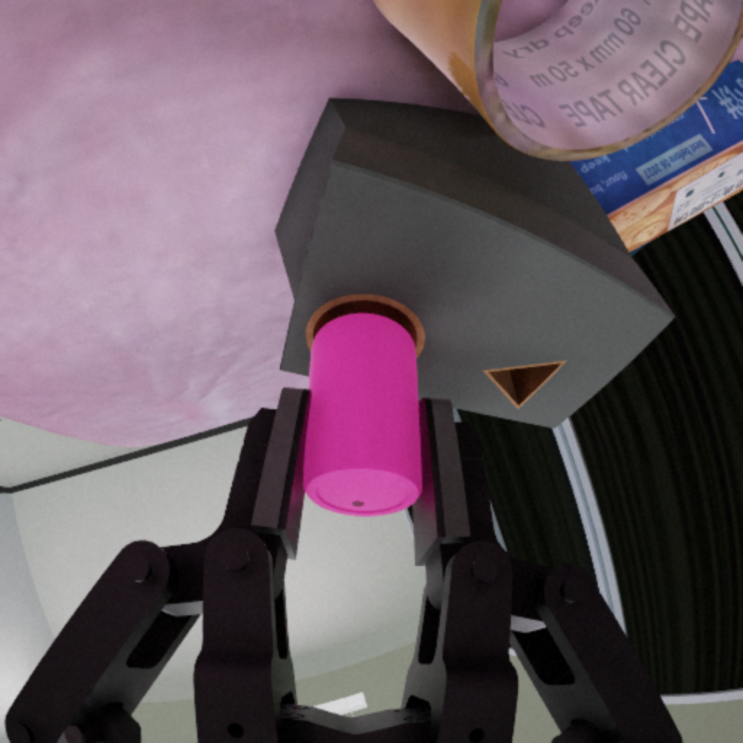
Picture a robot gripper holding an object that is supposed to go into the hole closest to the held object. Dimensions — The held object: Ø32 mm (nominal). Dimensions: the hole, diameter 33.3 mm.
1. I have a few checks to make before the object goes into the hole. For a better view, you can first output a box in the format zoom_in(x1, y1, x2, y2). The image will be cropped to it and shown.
zoom_in(190, 220, 540, 570)
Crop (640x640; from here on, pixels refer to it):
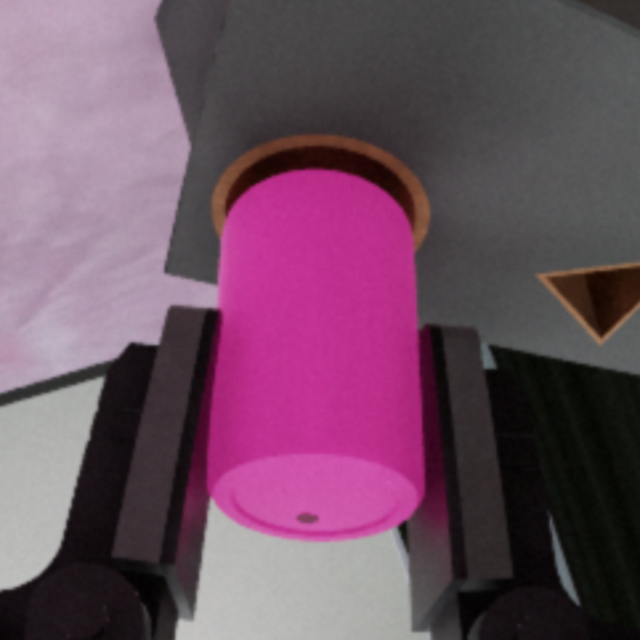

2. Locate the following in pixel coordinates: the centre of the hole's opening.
(320, 219)

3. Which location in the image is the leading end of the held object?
(317, 244)

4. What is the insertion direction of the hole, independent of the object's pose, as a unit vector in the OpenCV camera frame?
[0.02, -0.77, 0.64]

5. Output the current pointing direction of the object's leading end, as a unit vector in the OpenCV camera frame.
[0.01, -0.71, 0.70]

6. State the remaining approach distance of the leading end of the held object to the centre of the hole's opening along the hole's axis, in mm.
6 mm

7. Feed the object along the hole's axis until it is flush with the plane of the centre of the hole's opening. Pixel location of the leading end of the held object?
(318, 219)

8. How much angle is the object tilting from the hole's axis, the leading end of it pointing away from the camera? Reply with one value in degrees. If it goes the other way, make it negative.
5

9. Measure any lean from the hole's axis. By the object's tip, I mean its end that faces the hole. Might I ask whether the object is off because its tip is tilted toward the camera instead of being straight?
No
